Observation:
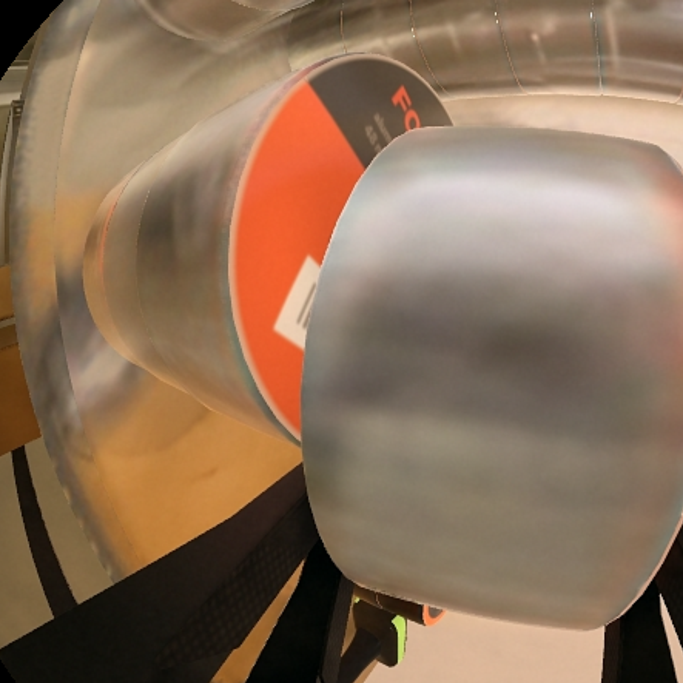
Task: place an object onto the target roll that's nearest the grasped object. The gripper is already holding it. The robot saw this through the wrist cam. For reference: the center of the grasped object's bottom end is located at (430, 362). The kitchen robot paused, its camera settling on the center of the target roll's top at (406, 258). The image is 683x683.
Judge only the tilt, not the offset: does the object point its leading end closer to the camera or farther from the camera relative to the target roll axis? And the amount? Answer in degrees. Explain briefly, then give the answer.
If it were straight, the object would be seen about 65° from end-on
It's seen about 74° from end-on
Its back end leans 74 - 65 = 9° farther from the camera, so its leading end points closer to the camera
So: 9° closer
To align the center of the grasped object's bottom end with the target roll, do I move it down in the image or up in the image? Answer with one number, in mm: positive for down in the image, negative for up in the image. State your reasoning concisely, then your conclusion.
Leading end at (430, 362), target roll at (406, 258)
Gap along the axis ≈ 13.5 mm
Pushed straight on, it lands at (391, 355)
Its miss has a component of 98.6 px down in the image
Scale that way ≈ 3.25 px/mm
Offset = 98.6 / 3.25 = 30.3 mm
So: -30.3
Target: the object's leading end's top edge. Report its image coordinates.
(452, 152)
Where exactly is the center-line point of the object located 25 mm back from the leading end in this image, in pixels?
(516, 373)
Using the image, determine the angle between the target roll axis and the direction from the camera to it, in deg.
60
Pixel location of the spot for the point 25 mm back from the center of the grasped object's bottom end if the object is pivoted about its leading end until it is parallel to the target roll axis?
(513, 376)
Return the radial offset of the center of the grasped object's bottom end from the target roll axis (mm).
30.4
